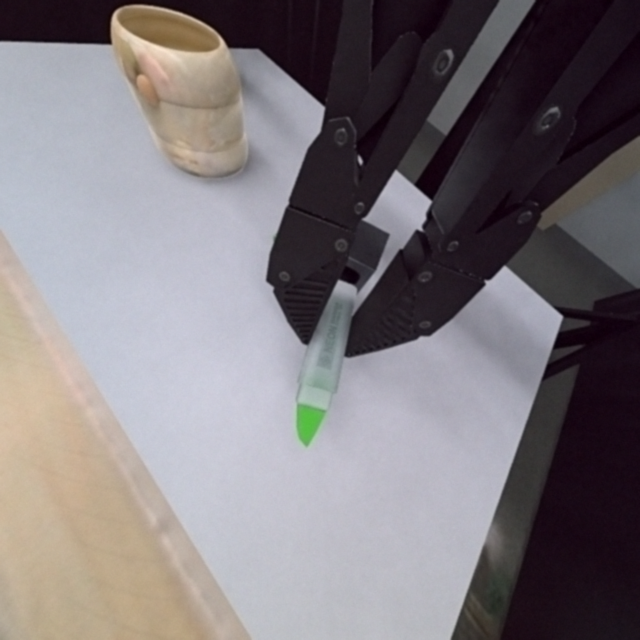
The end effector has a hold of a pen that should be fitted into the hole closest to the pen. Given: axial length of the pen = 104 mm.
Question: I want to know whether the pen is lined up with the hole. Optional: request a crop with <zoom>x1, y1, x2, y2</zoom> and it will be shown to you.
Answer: <zoom>220, 210, 400, 390</zoom>
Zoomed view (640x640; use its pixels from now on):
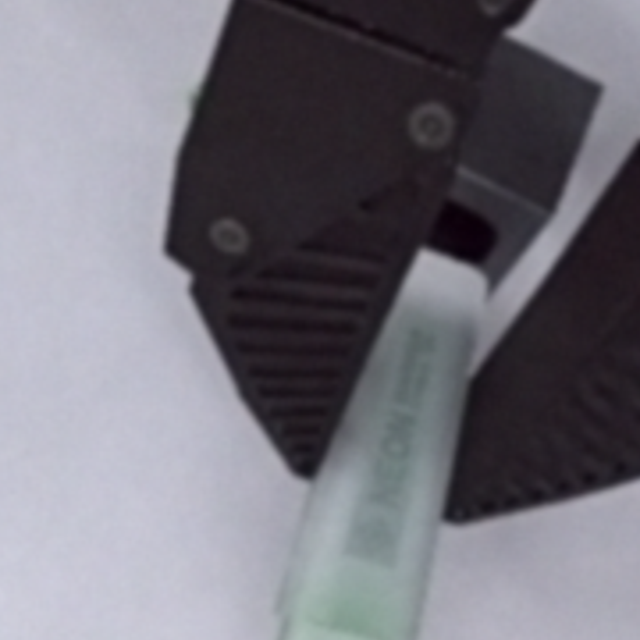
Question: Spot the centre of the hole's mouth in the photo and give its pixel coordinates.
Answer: (437, 223)
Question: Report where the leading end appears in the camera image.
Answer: (432, 269)
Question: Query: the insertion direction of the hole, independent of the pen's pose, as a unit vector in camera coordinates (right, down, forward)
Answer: [0.40, -0.81, 0.43]
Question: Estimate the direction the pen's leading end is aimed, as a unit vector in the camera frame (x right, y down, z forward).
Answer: [0.25, -0.88, 0.41]
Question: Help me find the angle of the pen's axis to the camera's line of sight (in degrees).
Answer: 54.2°
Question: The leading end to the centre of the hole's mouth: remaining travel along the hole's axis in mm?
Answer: 7 mm
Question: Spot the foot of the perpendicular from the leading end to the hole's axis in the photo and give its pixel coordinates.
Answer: (426, 247)
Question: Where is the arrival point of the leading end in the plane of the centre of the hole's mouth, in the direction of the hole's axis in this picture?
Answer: (443, 246)
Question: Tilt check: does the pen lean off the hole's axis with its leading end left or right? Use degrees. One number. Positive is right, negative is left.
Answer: -9.4
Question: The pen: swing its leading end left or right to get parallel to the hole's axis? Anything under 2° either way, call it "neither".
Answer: Right
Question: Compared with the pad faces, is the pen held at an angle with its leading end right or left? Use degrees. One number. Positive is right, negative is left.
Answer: 0.3
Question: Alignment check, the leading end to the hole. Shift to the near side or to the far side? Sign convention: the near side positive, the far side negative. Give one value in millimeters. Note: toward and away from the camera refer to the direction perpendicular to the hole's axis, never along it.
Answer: 6
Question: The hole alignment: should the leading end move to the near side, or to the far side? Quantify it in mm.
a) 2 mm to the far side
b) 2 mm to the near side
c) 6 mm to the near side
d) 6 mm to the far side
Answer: c
